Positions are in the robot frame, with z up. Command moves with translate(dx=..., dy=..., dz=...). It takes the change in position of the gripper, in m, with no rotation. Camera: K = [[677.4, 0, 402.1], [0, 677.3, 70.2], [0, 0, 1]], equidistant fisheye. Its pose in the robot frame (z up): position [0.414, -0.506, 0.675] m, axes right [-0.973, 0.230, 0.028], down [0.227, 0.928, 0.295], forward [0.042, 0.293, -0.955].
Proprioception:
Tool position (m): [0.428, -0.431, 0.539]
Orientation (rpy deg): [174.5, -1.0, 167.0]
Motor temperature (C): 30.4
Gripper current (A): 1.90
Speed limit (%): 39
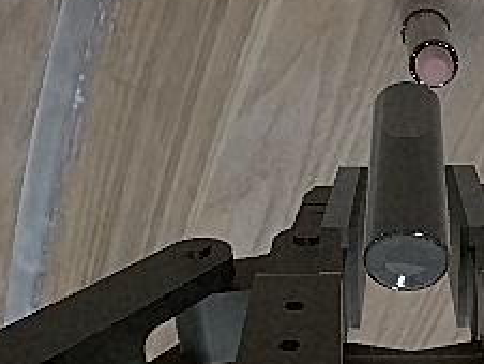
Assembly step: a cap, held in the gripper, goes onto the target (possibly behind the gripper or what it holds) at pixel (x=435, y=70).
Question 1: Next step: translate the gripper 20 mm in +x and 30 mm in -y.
translate(dx=0.020, dy=-0.030, dz=0.000)
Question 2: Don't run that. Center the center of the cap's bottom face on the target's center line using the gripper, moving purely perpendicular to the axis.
translate(dx=-0.010, dy=-0.001, dz=0.000)
